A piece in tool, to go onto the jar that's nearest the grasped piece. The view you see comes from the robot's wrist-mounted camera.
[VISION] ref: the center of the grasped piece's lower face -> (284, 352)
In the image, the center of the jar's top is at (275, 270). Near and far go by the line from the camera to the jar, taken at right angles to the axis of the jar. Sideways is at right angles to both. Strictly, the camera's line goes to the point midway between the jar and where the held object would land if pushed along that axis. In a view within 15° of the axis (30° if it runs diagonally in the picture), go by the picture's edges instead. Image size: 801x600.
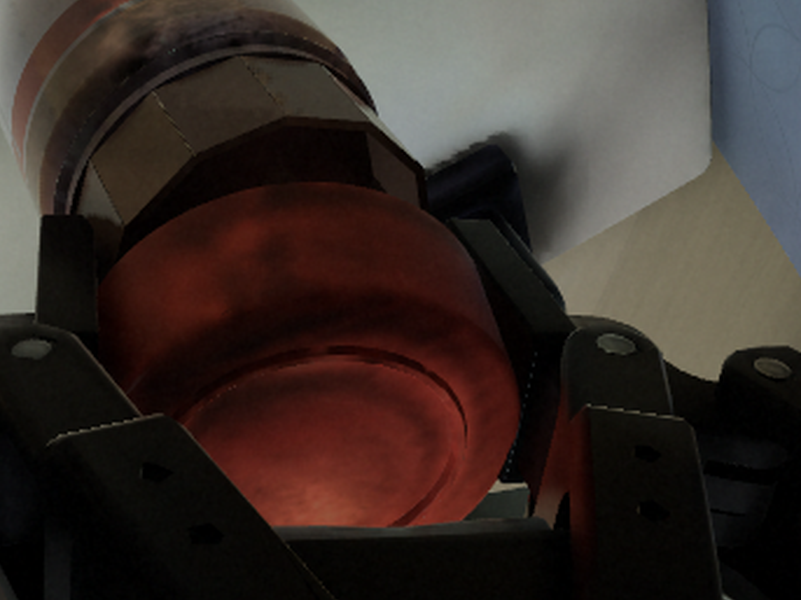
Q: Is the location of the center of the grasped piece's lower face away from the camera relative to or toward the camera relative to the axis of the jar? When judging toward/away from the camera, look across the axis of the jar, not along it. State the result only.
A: Away

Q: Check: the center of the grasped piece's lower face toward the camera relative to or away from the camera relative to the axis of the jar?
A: Away

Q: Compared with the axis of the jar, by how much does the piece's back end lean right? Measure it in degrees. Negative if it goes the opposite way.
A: -12

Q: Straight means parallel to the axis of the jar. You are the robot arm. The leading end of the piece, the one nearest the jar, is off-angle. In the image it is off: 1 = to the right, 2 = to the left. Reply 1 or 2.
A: 1
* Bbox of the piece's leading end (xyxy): [75, 180, 483, 488]
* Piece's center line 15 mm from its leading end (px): (302, 435)
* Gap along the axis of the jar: 10.1 mm
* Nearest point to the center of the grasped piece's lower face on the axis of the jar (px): (305, 316)
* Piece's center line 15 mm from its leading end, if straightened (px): (329, 430)
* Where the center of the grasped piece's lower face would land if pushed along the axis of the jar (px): (256, 305)
